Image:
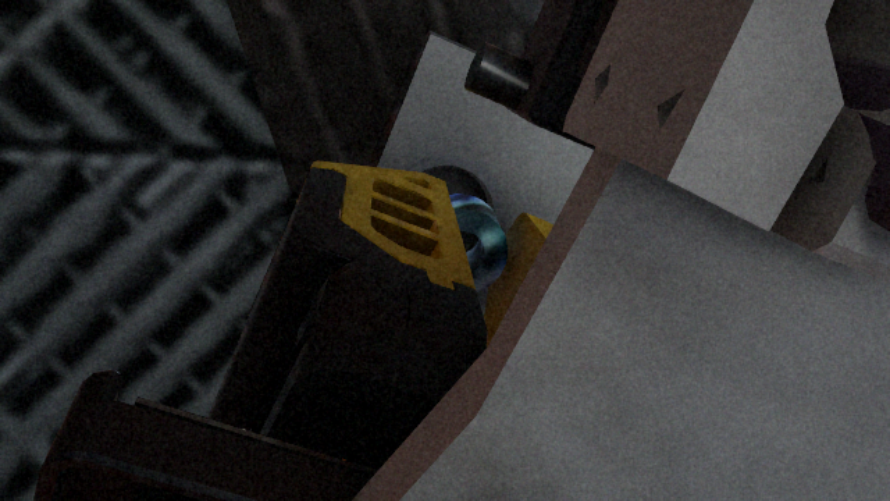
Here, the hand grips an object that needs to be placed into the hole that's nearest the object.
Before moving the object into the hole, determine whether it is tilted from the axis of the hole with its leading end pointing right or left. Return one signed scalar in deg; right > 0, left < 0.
5
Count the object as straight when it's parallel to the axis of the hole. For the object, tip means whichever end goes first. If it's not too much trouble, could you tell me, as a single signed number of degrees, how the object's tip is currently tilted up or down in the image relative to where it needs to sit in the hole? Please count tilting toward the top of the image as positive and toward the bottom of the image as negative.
+10°
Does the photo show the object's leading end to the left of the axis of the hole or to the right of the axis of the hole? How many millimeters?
0.2 mm right
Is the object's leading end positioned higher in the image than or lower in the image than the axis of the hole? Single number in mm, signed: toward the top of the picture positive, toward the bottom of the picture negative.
-2.2
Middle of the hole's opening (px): (445, 215)
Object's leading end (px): (458, 233)
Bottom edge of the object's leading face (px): (457, 273)
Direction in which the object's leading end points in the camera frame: [-0.06, -0.31, 0.95]
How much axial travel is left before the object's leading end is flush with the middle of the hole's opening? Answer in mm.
Can't tell exactly when looking along the axis: about 13 to 35 mm. A look from the side would help.
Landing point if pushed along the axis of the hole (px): (446, 224)
